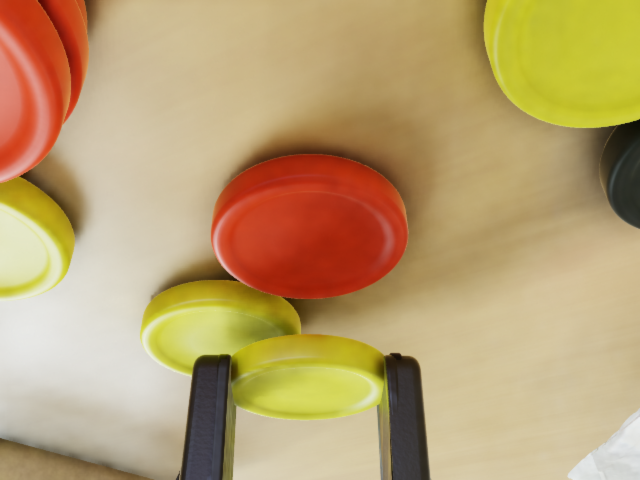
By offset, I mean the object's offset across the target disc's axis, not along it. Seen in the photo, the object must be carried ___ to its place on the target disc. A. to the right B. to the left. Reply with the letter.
B
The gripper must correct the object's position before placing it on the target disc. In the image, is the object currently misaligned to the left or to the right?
To the right
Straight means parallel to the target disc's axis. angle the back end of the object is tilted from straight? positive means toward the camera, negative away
-4.9°
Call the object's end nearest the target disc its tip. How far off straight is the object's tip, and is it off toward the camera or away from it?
4.9°, toward the camera
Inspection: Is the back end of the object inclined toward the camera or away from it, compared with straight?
The back end is inclined 4.9° away from the camera.
